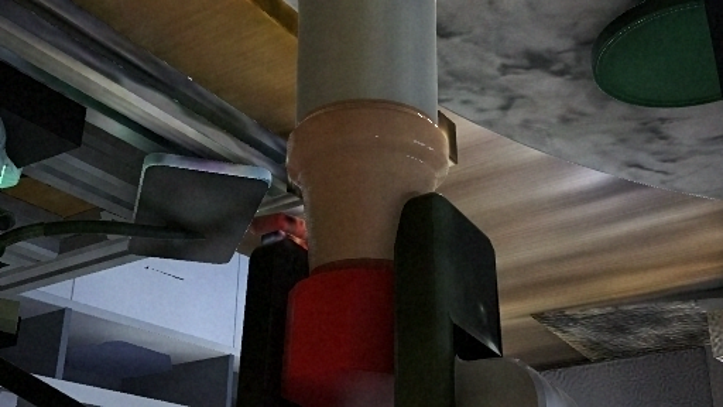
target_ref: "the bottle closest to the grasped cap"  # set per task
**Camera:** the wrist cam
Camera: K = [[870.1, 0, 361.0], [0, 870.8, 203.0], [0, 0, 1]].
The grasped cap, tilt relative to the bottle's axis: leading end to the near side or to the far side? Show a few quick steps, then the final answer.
If it were straight, the grasped cap would be seen about 73° from end-on
It's seen about 66° from end-on
Its rear end leans 73 - 66 = 7° to the near side, so its leading end points to the far side
=> Far side
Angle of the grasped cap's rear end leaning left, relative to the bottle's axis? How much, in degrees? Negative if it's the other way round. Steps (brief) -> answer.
Leading end at [364, 301]
10 mm back along its center line: [362, 362]
If it were straight, that would be at [363, 365]
The difference has a component of 1.3 px left
At about 6.59 px/mm, that's 1.3 / 6.59 = 0.2 mm
Its rear end leans asin(0.2 / 10) = 1° that way, so its leading end points right
=> 1
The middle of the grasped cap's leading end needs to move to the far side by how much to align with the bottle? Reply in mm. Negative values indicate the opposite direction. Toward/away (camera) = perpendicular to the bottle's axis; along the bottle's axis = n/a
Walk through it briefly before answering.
Leading end at [364, 301], bottle at [366, 277]
Gap along the axis ≈ 2.7 mm
Pushed straight on, it lands at [364, 285]
Its miss has a component of 7.8 px to the far side
Scale that way ≈ 2.01 px/mm
Offset = 7.8 / 2.01 = 3.9 mm
=> -3.9
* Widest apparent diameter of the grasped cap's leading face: 152 px
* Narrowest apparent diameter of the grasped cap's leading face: 61 px
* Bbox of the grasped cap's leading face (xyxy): [288, 269, 440, 330]
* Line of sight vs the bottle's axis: 72°
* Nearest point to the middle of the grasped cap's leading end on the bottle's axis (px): [366, 294]
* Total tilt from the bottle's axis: 7°
